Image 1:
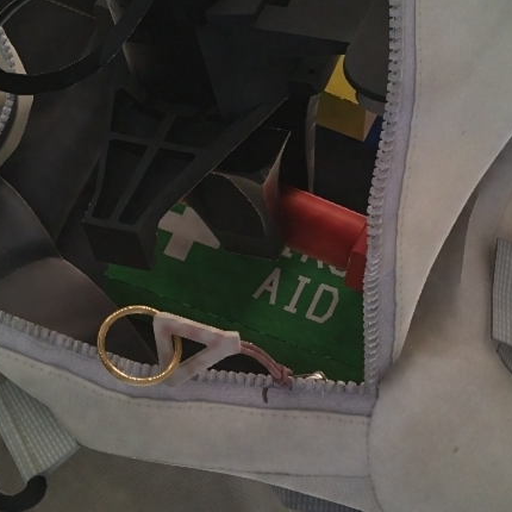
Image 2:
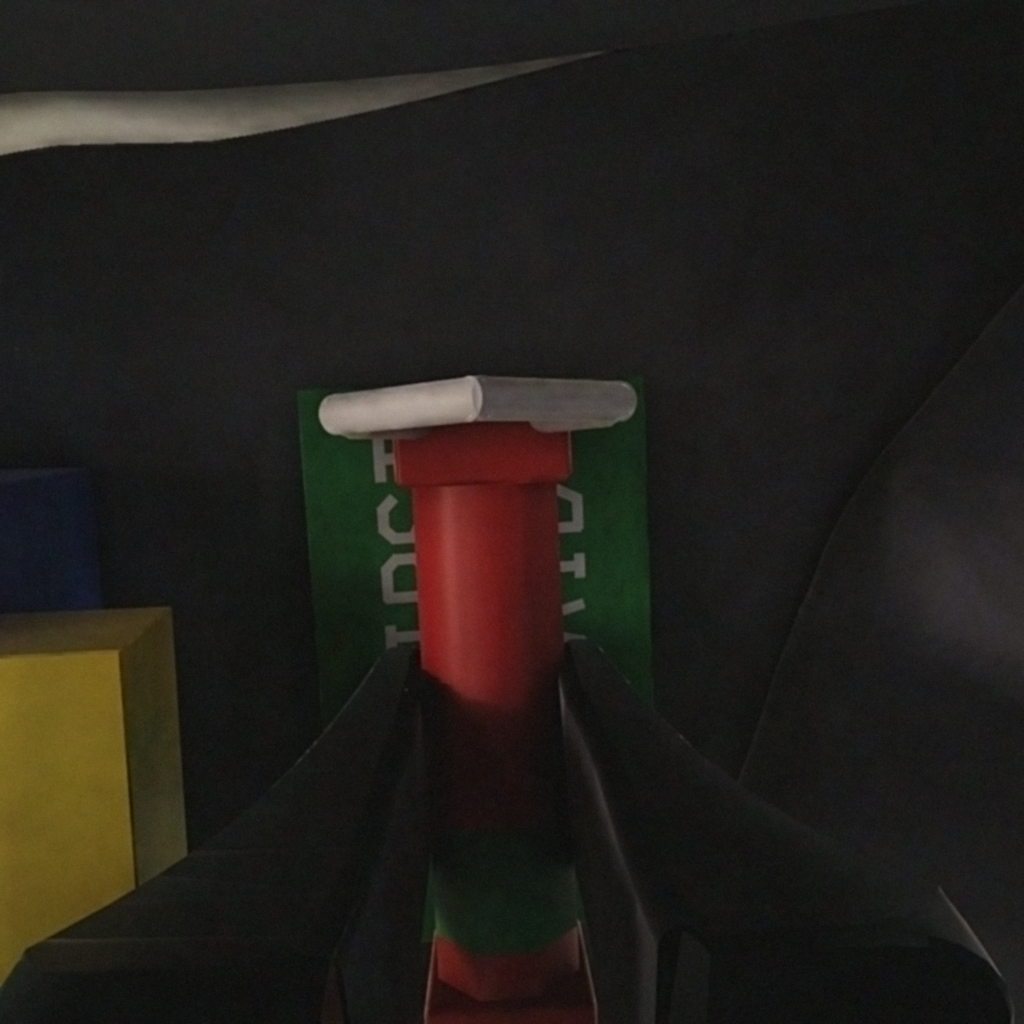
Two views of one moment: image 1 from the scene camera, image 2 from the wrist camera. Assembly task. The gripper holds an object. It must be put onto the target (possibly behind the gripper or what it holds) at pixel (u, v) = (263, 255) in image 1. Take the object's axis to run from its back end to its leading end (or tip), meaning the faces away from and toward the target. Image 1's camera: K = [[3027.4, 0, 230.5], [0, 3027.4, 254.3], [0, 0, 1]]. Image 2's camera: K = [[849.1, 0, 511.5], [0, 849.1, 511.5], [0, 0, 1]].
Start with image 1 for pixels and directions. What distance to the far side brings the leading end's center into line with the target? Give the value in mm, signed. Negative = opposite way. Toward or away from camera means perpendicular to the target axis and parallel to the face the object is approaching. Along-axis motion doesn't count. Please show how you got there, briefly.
Image 1: leading end at x=266, y=226, target at x=263, y=255
Image 2: leading end at x=496, y=702, target at x=489, y=669
Let g be the gap along the axis, d the offset away from image 1's camera, and s the offset to the right in image 1
s ≈ 1.1 mm
In image 1 it looks 10.0 mm out along the axis: 0.5 g + 0.87 d = 10.0
In image 2 it looks -0.8 mm across the axis (right is positive): -0.99 d - 0.11 s = -0.8
Solving: g = 18.8 mm, d = 0.7 mm
=> -0.7
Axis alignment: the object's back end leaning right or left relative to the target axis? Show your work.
Leading end at x=266, y=226
10 mm back along its center line: x=269, y=210
If it were straight, that would be at x=266, y=211
The difference has a component of 3.3 px right
At about 2.89 px/mm, that's 3.3 / 2.89 = 1.1 mm
Its back end leans asin(1.1 / 10) = 6° that way, so its leading end points left
=> Right
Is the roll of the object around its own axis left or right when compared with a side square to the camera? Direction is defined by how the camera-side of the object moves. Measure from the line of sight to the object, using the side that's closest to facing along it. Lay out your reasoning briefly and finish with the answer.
Across its leading end, its midline runs from x=148, y=177 to x=385, y=275
Square to the camera, that would run from x=139, y=200 to x=393, y=252
So it's rolled about 13° left
=> Left
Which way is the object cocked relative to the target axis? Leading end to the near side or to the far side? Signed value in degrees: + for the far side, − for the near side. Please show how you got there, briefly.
Leading end at x=266, y=226
10 mm back along its center line: x=269, y=210
If it were straight, that would be at x=266, y=211
The difference has a component of 1.6 px to the far side
At about 2.49 px/mm, that's 1.6 / 2.49 = 0.6 mm
Its back end leans asin(0.6 / 10) = 3° that way, so its leading end points to the near side
=> -3
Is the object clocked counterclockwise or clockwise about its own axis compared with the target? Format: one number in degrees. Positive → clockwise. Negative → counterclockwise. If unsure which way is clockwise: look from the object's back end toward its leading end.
0
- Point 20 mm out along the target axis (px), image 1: x=263, y=226
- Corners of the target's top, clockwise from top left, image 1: x=168, y=144, x=423, y=235, x=362, y=370, x=102, y=275
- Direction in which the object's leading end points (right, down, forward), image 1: [-0.10, 0.55, 0.83]
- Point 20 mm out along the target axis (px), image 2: x=504, y=708
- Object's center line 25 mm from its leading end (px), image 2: x=497, y=756
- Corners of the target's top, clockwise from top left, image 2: x=293, y=388, x=646, y=373, x=661, y=914, x=337, y=956
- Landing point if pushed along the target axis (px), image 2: x=483, y=665
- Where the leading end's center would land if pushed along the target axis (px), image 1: x=266, y=253
